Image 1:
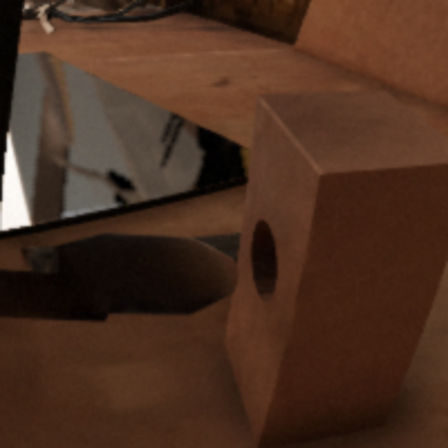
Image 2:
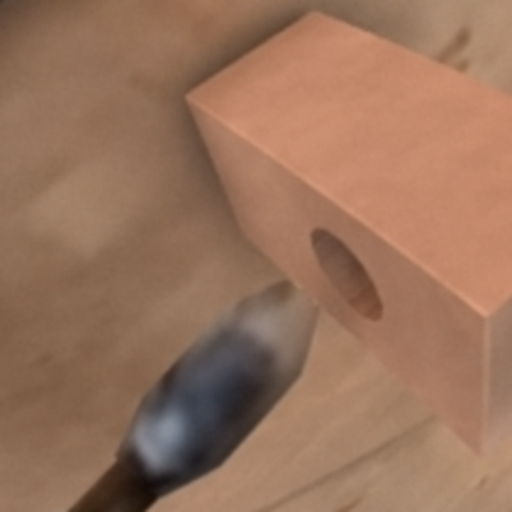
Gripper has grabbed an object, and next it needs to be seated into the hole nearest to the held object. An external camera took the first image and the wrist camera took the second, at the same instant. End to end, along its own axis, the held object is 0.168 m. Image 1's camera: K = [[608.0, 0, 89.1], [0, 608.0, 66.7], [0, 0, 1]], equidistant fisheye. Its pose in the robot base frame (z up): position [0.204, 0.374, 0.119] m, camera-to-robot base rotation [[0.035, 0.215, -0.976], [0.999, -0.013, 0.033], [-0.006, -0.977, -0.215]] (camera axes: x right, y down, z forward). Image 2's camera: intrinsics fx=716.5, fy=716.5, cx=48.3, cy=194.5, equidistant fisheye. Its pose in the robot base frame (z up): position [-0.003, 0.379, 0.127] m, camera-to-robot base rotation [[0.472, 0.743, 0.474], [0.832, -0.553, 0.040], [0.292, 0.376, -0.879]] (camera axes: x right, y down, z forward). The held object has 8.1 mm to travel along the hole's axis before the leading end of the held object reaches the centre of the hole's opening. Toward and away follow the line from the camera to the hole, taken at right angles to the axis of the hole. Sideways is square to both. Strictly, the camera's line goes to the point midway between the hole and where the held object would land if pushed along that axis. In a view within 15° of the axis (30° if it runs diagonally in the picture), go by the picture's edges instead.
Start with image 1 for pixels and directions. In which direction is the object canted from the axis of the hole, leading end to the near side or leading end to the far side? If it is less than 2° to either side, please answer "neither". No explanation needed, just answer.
far side
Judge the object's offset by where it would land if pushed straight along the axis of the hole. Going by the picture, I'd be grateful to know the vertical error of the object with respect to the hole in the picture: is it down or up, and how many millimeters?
Down, 3.0 mm
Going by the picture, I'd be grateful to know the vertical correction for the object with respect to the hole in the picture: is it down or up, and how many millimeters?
Up, 3.0 mm
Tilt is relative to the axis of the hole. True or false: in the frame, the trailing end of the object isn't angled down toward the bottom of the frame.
True
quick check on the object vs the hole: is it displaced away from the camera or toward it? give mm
away from the camera, 1.2 mm
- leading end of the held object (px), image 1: [229, 276]
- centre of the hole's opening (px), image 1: [263, 260]
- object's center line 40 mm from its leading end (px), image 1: [59, 272]
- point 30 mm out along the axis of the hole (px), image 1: [135, 268]
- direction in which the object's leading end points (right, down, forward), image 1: [0.97, 0.12, 0.22]
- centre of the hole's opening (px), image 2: [345, 275]
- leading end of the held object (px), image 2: [300, 296]
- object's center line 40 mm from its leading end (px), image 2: [143, 472]
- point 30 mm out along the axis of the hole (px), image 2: [204, 379]
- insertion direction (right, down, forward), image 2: [0.83, -0.55, 0.04]
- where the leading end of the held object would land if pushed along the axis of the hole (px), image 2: [335, 269]
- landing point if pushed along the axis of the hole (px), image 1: [262, 273]
